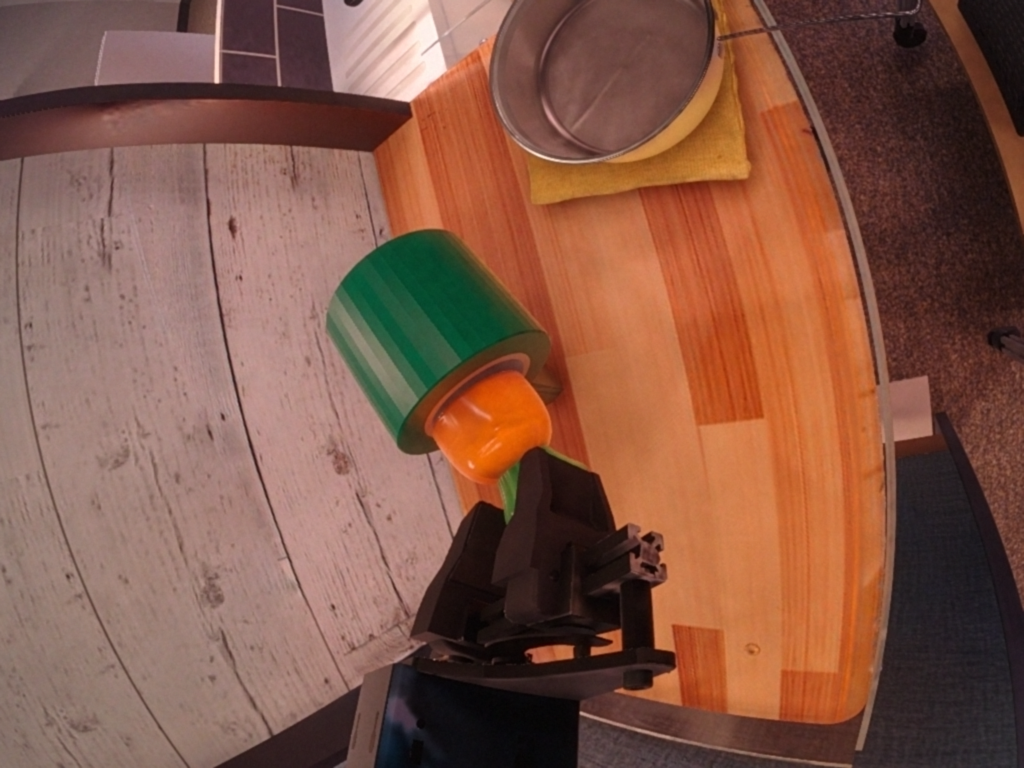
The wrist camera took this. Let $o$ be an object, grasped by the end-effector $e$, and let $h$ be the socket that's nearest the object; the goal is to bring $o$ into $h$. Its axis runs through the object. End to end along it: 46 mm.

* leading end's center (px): (477, 406)
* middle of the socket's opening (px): (478, 398)
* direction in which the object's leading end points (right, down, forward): [-0.58, -0.73, 0.35]
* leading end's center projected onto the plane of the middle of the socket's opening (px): (474, 404)
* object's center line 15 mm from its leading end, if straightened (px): (503, 440)

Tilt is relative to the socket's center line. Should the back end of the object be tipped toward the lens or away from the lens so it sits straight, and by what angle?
Away from the lens, 3°

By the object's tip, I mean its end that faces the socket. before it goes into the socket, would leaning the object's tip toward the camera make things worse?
no

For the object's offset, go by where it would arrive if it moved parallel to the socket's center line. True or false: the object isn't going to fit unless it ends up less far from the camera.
True

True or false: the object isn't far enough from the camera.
False
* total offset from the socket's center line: 3 mm
